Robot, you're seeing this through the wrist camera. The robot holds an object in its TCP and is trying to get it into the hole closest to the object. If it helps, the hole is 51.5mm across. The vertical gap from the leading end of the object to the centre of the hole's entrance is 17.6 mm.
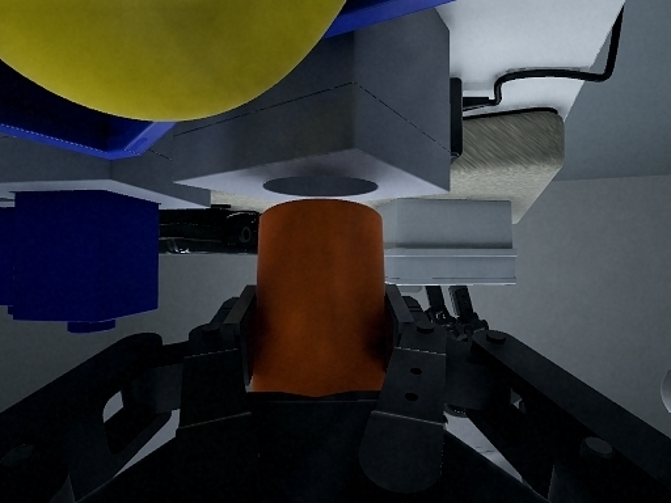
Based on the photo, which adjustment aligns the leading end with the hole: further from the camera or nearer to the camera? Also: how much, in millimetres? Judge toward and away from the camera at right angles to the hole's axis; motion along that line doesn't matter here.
Unclear from this view: probably between 16.0 mm further and 30.0 mm further. A closer look or another angle would help.

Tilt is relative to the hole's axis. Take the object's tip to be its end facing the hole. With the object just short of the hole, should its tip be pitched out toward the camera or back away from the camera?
Out toward the camera

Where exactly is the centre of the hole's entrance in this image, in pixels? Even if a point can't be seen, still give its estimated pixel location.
(320, 188)

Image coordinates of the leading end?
(321, 221)

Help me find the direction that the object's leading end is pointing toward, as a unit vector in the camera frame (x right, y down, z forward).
[-0.01, -0.97, 0.26]

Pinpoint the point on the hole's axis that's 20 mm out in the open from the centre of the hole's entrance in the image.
(320, 231)

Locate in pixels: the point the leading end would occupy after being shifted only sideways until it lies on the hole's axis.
(320, 226)

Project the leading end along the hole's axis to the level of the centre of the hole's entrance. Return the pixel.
(321, 177)

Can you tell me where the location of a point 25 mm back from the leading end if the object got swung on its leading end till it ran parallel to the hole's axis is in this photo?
(321, 284)
